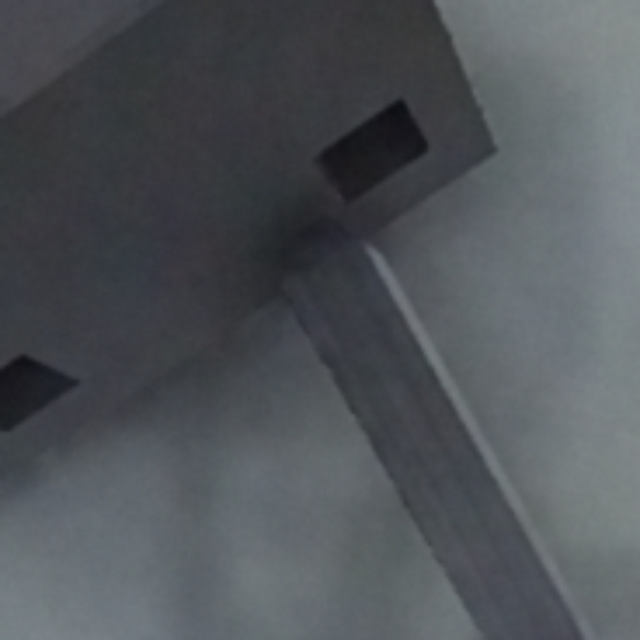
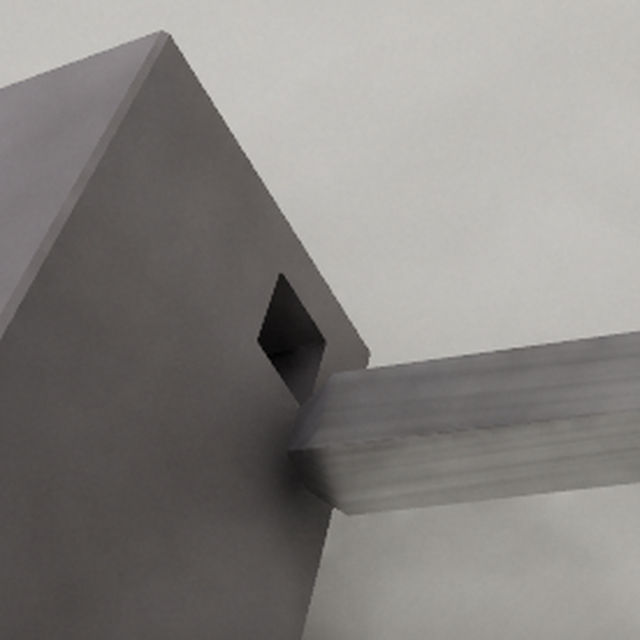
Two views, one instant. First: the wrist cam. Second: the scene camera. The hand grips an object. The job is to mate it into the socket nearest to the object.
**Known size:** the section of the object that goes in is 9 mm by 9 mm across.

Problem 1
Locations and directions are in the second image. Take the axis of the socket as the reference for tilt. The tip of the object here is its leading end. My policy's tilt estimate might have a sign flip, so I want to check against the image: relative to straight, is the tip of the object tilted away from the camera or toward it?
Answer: The tip is tilted toward the camera.
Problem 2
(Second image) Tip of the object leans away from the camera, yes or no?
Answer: No
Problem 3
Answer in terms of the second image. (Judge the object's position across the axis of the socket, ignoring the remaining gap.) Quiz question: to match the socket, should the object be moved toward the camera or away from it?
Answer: Away from it
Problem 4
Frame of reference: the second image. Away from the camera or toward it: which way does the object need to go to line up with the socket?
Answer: away
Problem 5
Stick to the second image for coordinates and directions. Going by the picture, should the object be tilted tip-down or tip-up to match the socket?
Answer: tip-down
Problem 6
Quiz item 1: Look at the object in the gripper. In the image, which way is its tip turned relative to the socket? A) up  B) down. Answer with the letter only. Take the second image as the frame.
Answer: A
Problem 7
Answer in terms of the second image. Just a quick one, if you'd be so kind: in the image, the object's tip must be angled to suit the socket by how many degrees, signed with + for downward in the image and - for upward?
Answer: +7°
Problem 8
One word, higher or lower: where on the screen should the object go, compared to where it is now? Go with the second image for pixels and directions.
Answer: higher
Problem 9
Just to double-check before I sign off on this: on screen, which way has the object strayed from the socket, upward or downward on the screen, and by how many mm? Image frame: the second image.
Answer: Downward, 9.5 mm
